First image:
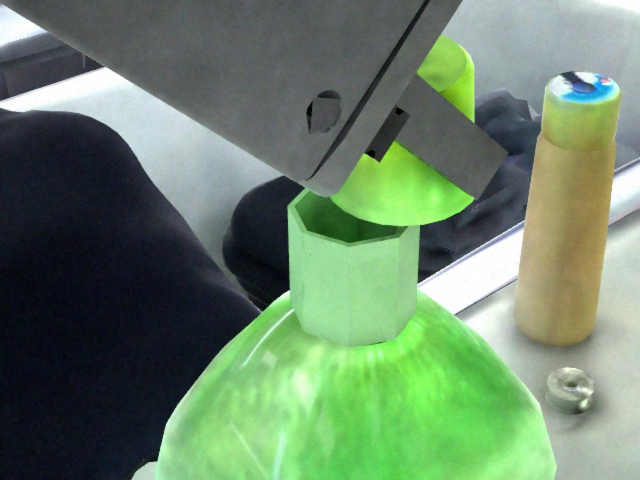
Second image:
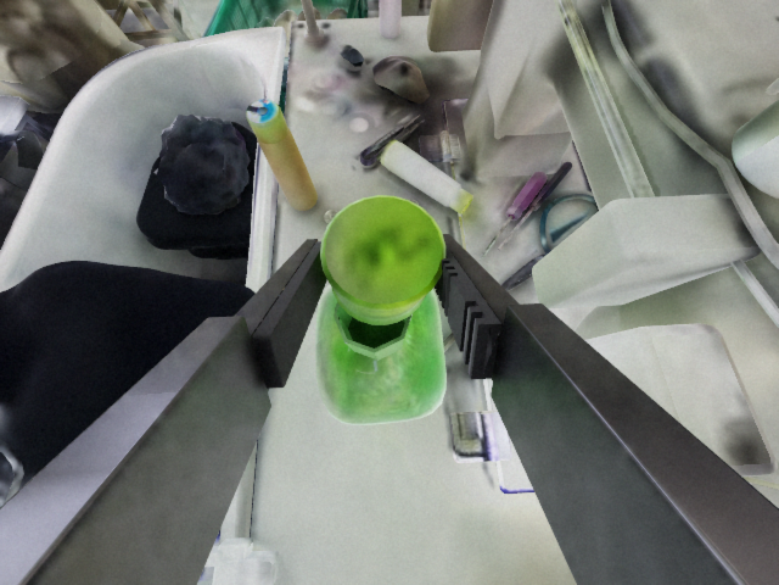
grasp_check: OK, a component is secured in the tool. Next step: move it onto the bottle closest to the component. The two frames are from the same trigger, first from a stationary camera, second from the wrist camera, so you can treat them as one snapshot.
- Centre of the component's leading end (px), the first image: (402, 179)
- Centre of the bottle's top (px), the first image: (354, 208)
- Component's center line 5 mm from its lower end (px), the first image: (402, 162)
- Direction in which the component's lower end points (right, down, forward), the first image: [0.08, 0.78, 0.62]
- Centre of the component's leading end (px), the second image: (380, 276)
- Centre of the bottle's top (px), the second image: (373, 311)
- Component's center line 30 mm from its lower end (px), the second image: (377, 246)
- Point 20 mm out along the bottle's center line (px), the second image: (369, 295)
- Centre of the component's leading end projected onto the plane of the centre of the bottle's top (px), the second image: (380, 281)
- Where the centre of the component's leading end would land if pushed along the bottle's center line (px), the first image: (402, 195)
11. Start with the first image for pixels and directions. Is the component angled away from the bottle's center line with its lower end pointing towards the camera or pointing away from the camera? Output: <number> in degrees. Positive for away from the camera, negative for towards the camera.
3.6
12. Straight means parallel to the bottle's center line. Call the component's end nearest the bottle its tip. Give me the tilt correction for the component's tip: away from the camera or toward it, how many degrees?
Toward the camera, 3.6°
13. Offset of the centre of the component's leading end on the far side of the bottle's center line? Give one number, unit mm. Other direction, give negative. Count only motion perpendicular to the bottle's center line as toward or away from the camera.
5.7
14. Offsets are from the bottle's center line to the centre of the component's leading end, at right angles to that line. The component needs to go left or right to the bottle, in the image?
Left
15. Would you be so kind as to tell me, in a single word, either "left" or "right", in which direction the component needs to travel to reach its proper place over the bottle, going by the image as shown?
left
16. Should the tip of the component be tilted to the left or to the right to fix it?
The tip should be tilted to the left.
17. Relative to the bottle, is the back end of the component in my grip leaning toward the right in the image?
No
